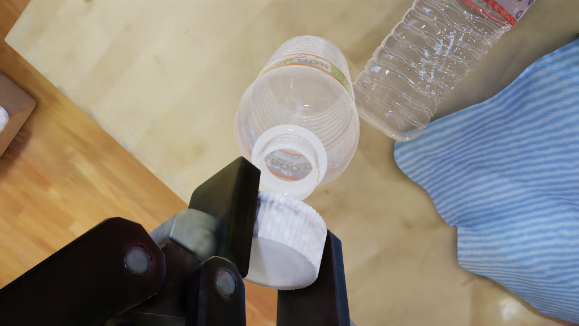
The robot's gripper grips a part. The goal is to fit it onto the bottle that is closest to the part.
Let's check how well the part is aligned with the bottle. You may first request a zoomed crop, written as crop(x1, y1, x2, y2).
crop(180, 100, 380, 300)
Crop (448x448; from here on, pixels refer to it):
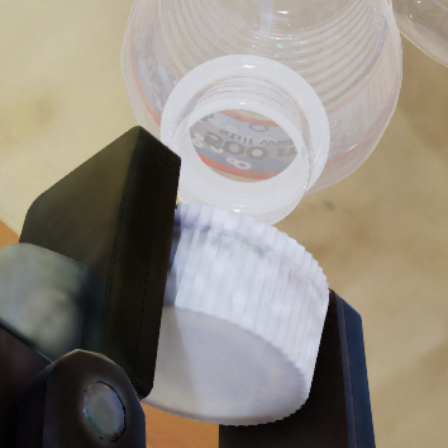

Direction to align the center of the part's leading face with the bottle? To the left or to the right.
left

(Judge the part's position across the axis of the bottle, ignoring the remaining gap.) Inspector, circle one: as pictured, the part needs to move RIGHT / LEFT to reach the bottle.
Left

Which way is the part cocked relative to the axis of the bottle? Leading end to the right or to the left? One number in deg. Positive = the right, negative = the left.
1.9

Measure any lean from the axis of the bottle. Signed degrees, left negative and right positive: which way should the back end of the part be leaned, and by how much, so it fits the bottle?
+1.9°

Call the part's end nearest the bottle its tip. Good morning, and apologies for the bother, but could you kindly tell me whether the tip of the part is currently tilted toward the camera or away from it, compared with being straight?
Toward

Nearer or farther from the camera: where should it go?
farther

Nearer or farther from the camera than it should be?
nearer

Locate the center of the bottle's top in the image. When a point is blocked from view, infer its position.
(237, 168)

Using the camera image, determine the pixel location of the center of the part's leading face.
(217, 273)

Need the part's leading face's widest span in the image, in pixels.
227 px

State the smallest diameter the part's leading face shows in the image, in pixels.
122 px

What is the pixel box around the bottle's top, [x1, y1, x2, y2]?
[166, 101, 308, 231]

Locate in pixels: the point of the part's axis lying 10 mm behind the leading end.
(199, 338)

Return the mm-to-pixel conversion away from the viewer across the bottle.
5.2

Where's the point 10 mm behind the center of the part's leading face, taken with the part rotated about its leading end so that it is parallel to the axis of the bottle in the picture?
(207, 315)

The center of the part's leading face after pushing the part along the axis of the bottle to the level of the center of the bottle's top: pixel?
(246, 152)
